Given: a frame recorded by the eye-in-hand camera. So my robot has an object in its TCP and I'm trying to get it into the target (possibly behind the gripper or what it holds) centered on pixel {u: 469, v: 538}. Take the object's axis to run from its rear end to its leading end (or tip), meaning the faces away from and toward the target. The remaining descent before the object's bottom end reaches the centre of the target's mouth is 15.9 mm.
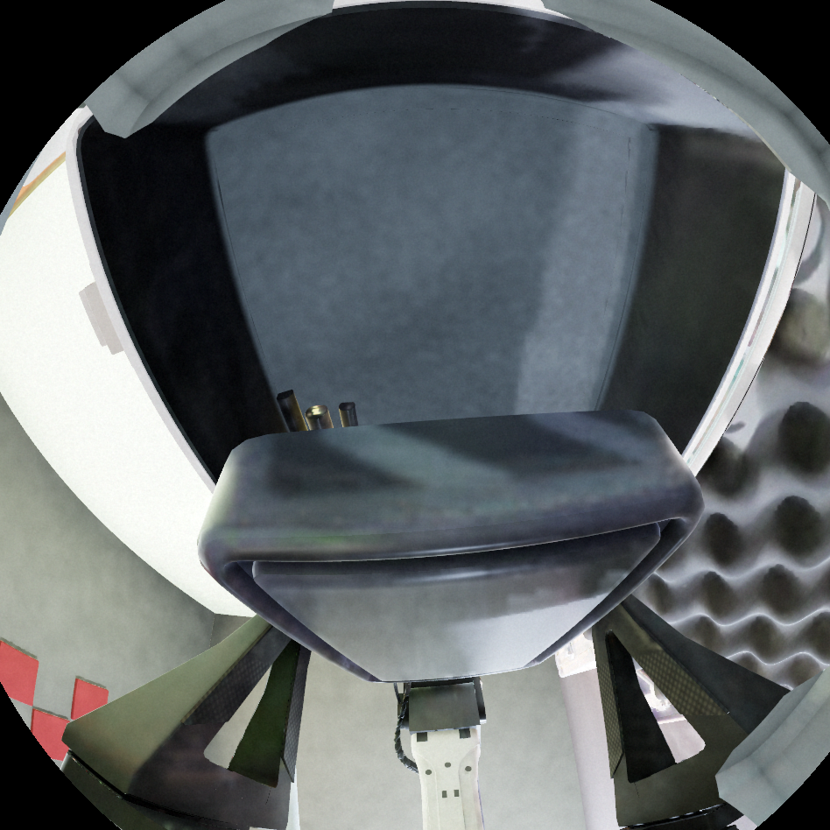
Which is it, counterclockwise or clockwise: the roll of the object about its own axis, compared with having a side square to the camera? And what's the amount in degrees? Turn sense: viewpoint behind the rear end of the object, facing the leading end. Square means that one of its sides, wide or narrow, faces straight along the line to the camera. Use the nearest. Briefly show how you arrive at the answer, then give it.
Across its leading end, its midline runs from (317, 600) to (578, 575)
Square to the camera, that would run from (319, 602) to (580, 573)
So it's rolled about 3° clockwise
Answer: Clockwise, 3 deg

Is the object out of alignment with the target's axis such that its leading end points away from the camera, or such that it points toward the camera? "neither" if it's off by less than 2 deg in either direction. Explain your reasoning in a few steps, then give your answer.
If it were straight, the object would be seen about 70° from end-on
It's seen about 70° from end-on
Its rear end leans 70 - 70 = 0°
Answer: neither

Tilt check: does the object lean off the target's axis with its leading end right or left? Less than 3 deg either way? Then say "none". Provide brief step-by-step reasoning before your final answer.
Leading end at (450, 594)
20 mm back along its center line: (457, 654)
If it were straight, that would be at (458, 654)
The difference has a component of 0.5 px left
At about 3.38 px/mm, that's 0.5 / 3.38 = 0.1 mm
Its rear end leans asin(0.1 / 20) = 0° that way
Answer: none

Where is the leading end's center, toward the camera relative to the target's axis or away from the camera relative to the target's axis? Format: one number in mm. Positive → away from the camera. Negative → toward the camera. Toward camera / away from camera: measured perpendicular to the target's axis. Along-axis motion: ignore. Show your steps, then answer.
Leading end at (450, 594), target at (469, 538)
Gap along the axis ≈ 15.9 mm
Pushed straight in, it lands at (445, 552)
Its miss has a component of 10.2 px away from the camera
Scale that way ≈ 1.38 px/mm
Offset = 10.2 / 1.38 = 7.4 mm
Answer: 7.4
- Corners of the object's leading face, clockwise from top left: (200, 441), (681, 407), (532, 630), (362, 647)
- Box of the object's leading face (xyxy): [200, 407, 681, 647]
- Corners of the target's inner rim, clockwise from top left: (76, 132), (790, 139), (560, 614), (353, 638)
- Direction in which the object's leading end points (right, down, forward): [-0.09, -0.70, 0.71]
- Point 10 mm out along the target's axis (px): (474, 565)
